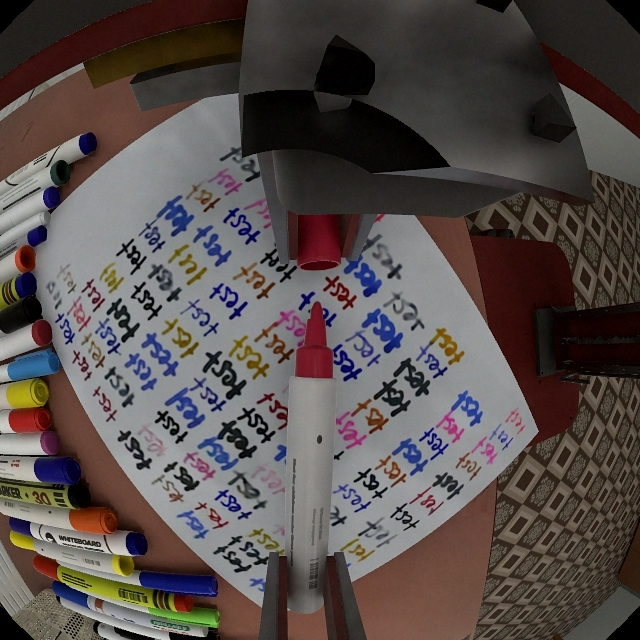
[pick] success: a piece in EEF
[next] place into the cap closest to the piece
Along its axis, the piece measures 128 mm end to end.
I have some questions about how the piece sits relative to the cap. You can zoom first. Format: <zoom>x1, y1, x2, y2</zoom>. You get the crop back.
<zoom>240, 250, 390, 400</zoom>
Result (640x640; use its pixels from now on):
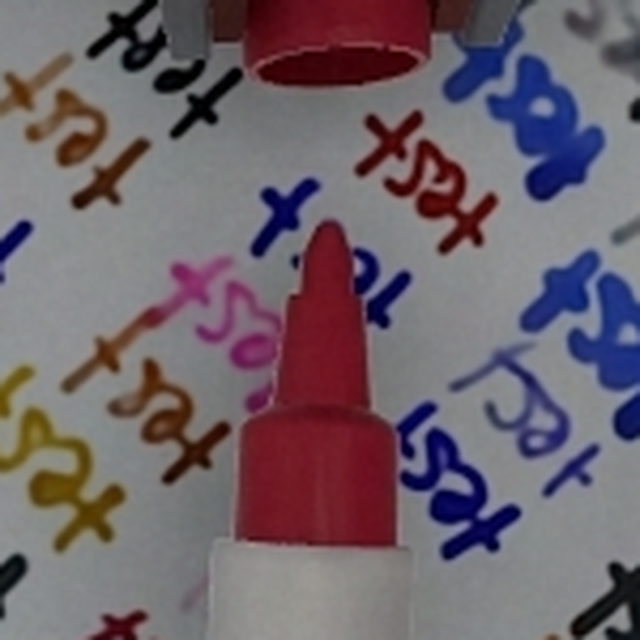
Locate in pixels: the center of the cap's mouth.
(338, 68)
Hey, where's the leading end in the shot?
(329, 218)
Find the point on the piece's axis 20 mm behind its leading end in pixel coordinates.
(318, 459)
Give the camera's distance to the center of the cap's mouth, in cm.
10.9 cm
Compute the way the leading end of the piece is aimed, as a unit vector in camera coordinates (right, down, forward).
[0.05, -0.99, 0.16]
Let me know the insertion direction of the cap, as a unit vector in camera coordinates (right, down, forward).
[-0.07, -1.00, 0.06]
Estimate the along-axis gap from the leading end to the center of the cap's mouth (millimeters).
13.1
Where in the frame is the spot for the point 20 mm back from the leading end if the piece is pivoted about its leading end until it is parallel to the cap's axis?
(347, 458)
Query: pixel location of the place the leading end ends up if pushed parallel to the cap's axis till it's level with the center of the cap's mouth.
(318, 65)
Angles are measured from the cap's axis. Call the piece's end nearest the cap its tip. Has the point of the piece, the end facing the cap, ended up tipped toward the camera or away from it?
Away from it
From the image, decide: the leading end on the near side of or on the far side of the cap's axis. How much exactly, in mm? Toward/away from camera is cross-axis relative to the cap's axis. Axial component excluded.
1.6 mm to the near side
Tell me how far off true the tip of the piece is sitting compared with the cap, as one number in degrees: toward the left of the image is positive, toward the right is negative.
-7°
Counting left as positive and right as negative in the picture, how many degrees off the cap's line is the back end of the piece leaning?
7°
